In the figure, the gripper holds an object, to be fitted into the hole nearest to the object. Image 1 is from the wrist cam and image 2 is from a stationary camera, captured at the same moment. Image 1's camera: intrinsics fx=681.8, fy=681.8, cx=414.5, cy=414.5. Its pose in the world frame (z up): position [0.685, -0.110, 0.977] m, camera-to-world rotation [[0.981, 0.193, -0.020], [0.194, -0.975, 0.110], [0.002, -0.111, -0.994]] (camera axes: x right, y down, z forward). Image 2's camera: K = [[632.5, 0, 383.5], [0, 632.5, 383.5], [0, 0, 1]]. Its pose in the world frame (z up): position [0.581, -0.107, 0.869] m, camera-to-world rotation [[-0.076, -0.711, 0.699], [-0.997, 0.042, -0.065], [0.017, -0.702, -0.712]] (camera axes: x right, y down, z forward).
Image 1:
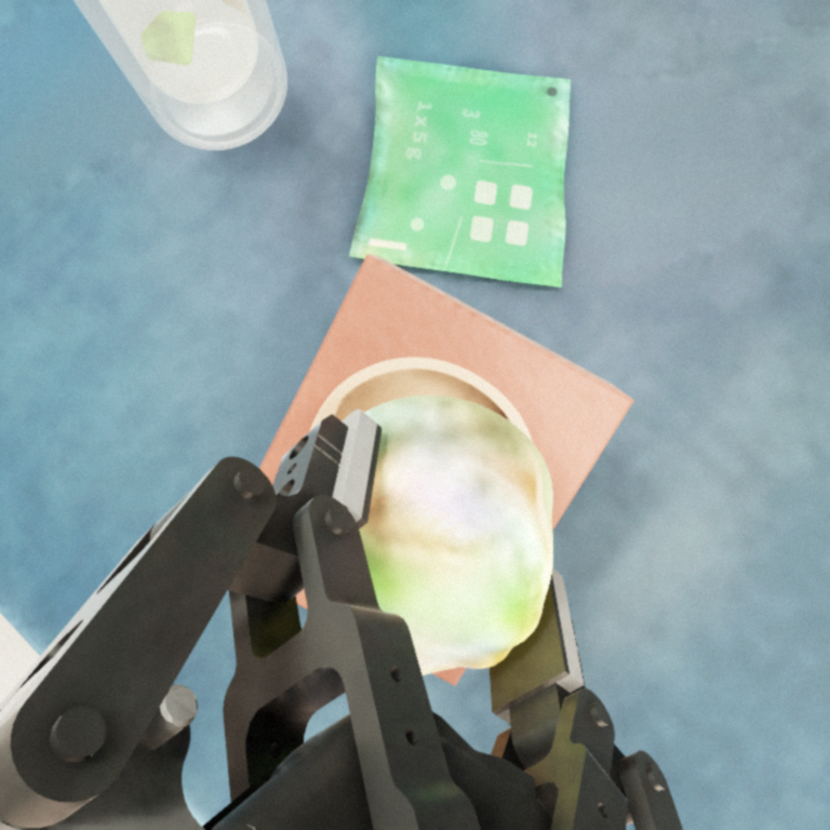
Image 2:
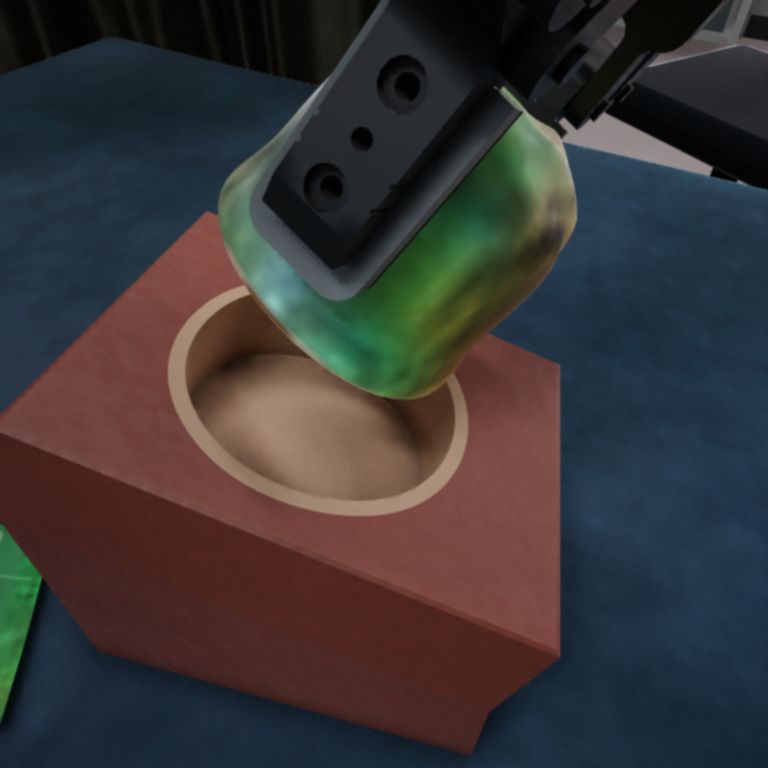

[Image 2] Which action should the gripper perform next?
Tilt the object's rear end 21.6 degrees left and 8.1 degrees toward the camera, pivoting on its leading end. Move the object 5.9 mm right and 4.1 mm toward the camera. Then push it straight in.
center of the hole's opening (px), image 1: [418, 471]
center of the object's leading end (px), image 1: [436, 481]
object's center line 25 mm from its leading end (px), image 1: [429, 547]
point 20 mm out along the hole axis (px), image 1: [414, 491]
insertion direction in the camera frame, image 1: [0.06, -0.21, 0.98]
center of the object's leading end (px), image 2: [336, 287]
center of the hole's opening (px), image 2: [328, 380]
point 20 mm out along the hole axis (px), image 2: [355, 316]
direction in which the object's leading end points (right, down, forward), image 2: [-0.67, 0.58, 0.46]
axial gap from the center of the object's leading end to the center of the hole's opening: 22.2 mm
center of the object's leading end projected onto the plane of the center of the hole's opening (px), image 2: [309, 360]
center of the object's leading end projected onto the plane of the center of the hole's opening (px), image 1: [438, 460]
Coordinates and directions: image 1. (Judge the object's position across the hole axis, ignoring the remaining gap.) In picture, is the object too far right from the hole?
Yes
